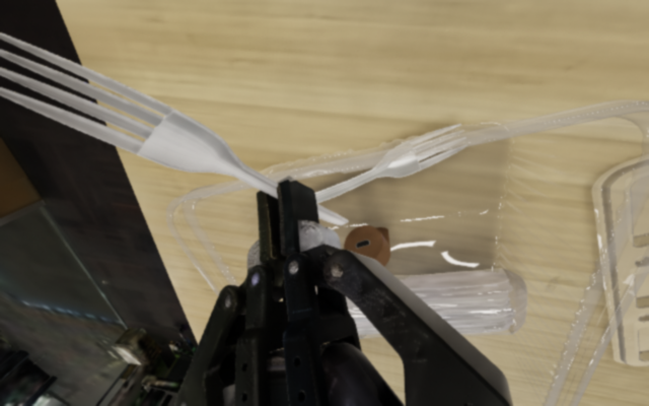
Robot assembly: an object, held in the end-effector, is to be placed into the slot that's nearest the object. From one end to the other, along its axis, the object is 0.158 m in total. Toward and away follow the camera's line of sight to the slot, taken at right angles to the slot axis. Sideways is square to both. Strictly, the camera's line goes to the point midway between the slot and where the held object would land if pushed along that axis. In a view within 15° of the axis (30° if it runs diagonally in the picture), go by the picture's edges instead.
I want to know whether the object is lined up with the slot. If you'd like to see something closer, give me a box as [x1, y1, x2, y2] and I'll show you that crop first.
[300, 180, 410, 290]
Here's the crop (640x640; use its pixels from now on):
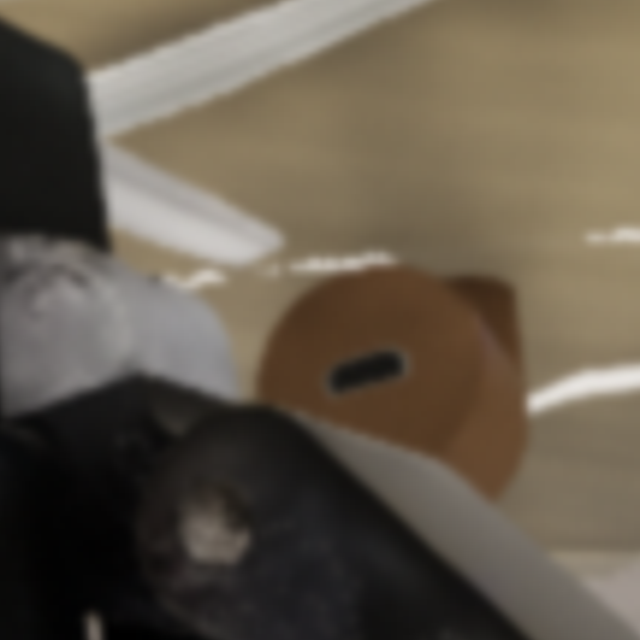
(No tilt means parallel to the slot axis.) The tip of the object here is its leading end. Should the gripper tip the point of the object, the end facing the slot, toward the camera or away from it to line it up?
Toward the camera
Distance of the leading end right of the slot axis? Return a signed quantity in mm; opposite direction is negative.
+0.6
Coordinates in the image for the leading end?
[262, 251]
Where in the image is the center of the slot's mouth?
[365, 370]
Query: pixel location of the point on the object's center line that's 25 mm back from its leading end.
[141, 195]
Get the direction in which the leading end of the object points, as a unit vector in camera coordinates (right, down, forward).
[0.59, 0.31, 0.74]
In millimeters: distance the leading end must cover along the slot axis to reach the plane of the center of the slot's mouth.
36.2 mm
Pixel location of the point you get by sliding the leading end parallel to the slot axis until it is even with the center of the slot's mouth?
[368, 366]
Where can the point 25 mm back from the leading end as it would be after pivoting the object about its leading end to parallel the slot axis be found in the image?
[168, 149]
